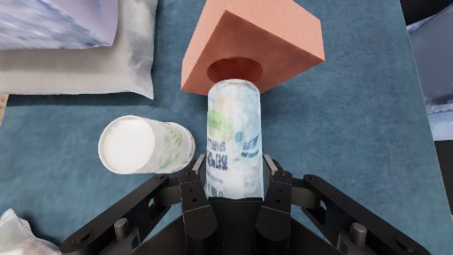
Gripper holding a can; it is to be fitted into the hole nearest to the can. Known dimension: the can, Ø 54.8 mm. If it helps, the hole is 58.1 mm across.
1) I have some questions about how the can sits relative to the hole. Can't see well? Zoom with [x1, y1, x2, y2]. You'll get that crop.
[130, 40, 340, 250]
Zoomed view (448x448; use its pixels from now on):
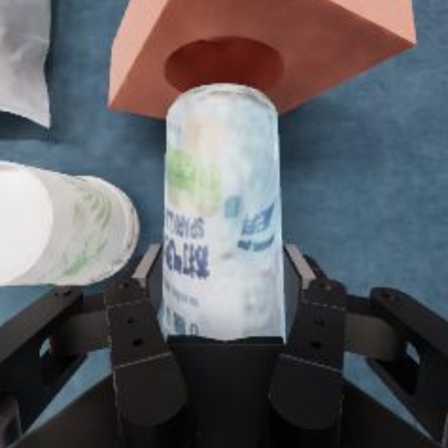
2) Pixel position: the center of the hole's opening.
(223, 74)
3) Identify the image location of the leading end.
(221, 106)
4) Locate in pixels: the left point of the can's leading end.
(173, 107)
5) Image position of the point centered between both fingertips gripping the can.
(222, 266)
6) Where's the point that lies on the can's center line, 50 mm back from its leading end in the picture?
(222, 204)
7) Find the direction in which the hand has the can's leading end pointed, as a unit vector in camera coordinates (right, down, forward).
[0.00, -0.99, 0.17]
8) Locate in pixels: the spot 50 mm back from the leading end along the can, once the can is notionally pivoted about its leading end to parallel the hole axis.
(222, 204)
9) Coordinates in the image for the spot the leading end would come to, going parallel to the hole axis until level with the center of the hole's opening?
(221, 83)
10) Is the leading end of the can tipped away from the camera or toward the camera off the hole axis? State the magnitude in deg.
0°
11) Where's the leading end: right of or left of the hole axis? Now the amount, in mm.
Left, 1.0 mm
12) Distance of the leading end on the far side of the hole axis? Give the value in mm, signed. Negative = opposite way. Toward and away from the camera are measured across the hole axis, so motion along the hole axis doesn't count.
8.7
